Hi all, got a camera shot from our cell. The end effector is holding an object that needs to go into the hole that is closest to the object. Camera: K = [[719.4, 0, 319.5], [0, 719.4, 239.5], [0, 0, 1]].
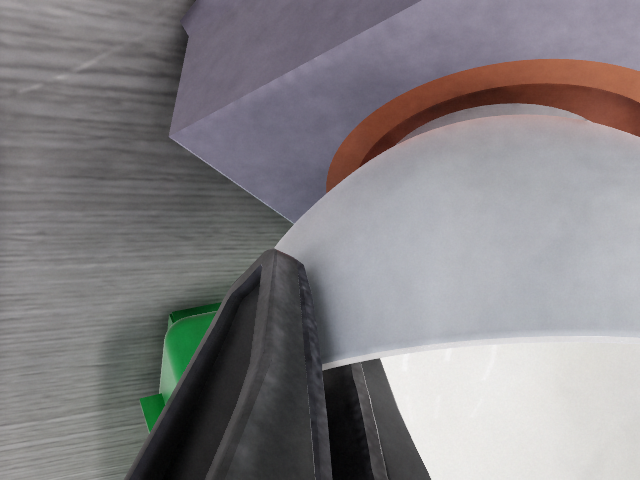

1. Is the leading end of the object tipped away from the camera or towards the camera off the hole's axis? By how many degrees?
towards, 0.3°
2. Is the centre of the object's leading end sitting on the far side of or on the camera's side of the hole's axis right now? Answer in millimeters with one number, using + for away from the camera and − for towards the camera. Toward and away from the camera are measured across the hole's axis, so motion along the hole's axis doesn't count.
-7.7
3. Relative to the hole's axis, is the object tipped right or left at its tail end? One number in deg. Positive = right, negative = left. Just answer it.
-0.6
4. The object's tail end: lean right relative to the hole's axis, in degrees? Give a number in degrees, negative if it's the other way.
-0.6
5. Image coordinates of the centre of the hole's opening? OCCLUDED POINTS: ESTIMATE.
(511, 194)
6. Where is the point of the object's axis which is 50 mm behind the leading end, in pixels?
(510, 377)
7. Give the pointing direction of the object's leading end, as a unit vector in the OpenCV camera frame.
[0.06, -0.86, 0.51]
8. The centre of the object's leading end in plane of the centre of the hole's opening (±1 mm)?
yes
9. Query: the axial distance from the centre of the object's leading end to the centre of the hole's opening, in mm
0.2 mm
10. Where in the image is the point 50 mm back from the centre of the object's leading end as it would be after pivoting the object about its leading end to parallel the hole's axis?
(512, 377)
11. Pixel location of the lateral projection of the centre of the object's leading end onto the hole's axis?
(511, 194)
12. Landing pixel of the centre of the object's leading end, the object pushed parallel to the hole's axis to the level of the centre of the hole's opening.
(494, 178)
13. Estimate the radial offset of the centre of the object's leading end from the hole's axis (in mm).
8.4 mm
